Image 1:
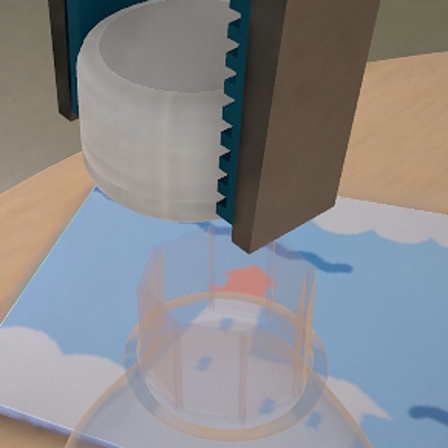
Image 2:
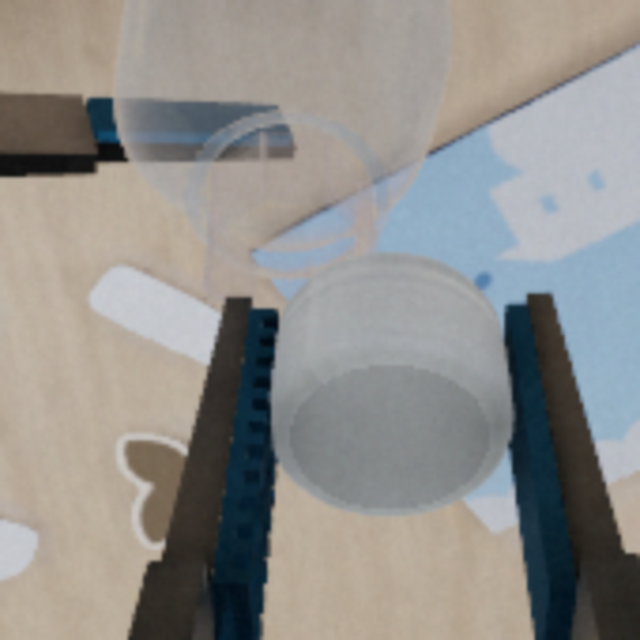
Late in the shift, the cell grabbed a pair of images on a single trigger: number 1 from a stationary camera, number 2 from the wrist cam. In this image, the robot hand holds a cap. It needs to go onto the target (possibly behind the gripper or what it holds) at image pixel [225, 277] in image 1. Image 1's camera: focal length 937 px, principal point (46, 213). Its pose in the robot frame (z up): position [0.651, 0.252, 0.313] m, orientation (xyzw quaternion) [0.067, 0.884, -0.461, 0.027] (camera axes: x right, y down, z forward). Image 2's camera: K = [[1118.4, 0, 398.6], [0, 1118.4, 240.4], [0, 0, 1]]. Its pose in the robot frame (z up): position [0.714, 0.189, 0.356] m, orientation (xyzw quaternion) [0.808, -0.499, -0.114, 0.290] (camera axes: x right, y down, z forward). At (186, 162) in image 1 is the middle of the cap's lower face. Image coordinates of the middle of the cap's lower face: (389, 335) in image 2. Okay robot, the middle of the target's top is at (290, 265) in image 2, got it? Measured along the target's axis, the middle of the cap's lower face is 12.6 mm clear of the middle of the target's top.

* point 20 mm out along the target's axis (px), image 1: (226, 167)
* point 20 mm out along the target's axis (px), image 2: (294, 352)
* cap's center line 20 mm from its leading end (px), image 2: (390, 431)
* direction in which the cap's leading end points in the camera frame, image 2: [-0.01, -0.56, 0.83]
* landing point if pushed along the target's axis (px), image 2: (381, 282)
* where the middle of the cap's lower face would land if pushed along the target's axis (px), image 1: (188, 225)
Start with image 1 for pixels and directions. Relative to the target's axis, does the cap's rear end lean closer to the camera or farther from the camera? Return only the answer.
closer
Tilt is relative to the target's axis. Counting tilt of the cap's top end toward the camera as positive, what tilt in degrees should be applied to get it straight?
-5°
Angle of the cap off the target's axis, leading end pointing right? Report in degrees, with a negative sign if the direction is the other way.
-2
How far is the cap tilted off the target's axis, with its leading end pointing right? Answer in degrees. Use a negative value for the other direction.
-2
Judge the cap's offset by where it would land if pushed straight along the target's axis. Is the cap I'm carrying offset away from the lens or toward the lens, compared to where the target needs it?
It's offset away from the lens.
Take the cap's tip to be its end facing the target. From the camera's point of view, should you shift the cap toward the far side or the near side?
The near side
